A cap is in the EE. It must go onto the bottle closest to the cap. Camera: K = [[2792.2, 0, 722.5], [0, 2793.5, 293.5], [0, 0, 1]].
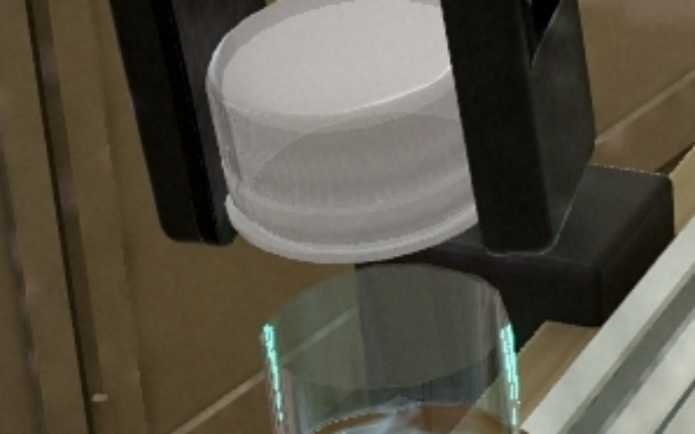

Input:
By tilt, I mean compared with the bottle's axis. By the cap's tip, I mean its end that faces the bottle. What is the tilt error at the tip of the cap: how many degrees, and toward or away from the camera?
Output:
5° away from the camera
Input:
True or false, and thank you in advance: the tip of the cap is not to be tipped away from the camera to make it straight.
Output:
True
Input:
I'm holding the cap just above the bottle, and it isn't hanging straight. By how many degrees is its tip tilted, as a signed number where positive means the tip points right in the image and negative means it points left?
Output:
5°
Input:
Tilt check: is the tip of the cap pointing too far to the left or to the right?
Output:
right
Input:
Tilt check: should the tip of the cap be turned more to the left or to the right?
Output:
left
